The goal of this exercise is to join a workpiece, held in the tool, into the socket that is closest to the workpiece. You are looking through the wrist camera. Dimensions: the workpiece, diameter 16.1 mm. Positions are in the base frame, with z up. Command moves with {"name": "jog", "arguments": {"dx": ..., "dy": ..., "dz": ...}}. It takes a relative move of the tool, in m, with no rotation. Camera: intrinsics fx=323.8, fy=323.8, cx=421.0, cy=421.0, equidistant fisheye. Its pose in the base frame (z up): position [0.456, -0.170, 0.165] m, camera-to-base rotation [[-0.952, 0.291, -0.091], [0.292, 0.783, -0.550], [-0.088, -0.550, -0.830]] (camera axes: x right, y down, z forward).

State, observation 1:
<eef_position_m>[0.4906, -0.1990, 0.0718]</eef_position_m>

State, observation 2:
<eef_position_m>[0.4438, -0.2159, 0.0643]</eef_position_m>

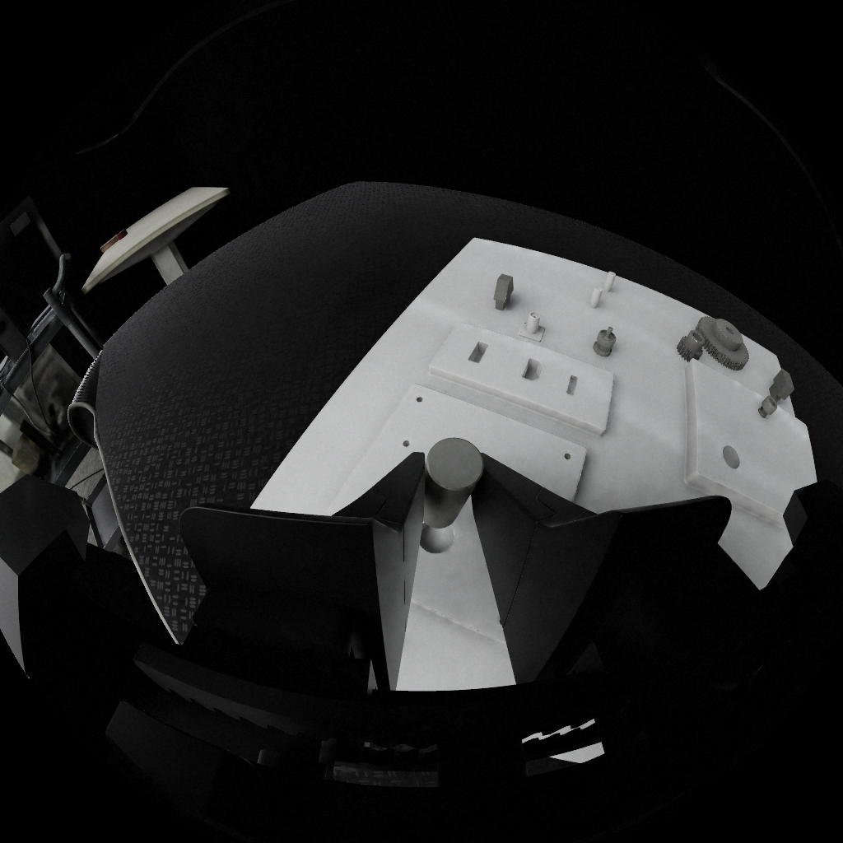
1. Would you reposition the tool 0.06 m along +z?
{"name": "jog", "arguments": {"dx": 0.0000, "dy": 0.0000, "dz": 0.0600}}

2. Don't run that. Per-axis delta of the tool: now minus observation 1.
[-0.0468, -0.0169, -0.0075]

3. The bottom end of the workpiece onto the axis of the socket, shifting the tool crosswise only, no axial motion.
{"name": "jog", "arguments": {"dx": 0.0037, "dy": 0.0051, "dz": 0.0000}}
